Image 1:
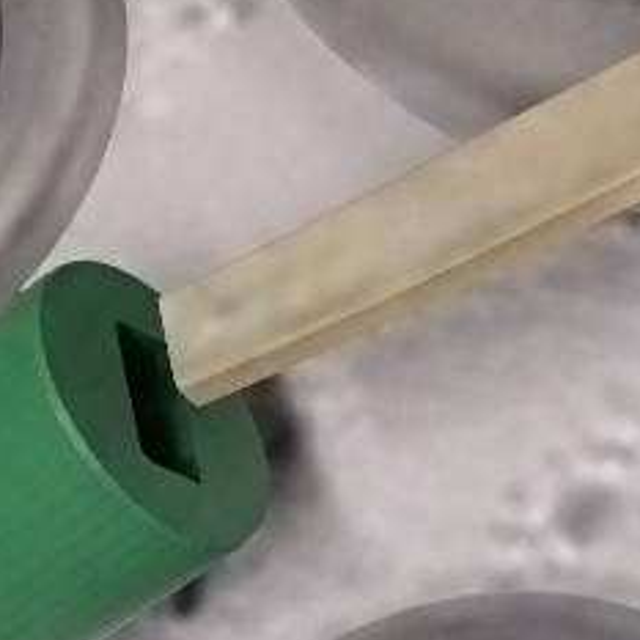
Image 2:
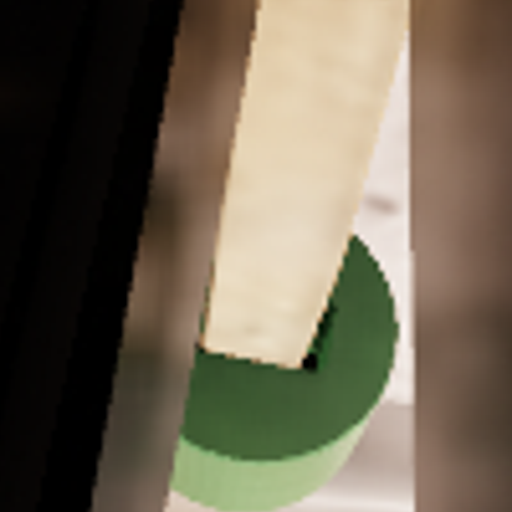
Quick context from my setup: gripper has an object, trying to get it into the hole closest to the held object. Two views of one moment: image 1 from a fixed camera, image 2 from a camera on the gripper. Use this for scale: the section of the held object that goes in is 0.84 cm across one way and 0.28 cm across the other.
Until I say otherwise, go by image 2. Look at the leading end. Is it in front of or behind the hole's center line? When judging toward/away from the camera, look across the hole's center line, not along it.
in front

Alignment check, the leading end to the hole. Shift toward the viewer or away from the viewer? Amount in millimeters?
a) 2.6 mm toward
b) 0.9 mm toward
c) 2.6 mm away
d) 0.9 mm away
c

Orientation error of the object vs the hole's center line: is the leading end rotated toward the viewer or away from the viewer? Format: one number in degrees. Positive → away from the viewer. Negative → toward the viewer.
-12

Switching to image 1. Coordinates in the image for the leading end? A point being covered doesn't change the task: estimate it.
[177, 351]

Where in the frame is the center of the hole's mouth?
[157, 400]

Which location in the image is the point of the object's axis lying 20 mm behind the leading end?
[454, 213]

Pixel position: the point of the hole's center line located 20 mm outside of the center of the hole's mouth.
[392, 236]

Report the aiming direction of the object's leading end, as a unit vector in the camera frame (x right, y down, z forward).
[-0.87, 0.43, 0.23]

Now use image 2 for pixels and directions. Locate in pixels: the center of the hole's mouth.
[259, 325]

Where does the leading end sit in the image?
[253, 342]

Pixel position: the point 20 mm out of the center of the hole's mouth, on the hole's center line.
[277, 244]

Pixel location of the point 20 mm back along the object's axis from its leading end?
[283, 201]

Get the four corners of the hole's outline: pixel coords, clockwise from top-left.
[194, 277], [337, 303], [326, 374], [180, 347]

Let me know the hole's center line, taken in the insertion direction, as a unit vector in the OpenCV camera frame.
[-0.08, 0.42, 0.90]

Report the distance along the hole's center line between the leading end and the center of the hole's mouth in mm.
4.1 mm

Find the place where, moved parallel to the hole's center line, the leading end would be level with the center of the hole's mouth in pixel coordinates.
[251, 356]

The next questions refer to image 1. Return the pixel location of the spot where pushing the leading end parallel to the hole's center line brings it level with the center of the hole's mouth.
[130, 384]

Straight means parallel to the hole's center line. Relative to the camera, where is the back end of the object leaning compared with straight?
Away from the camera
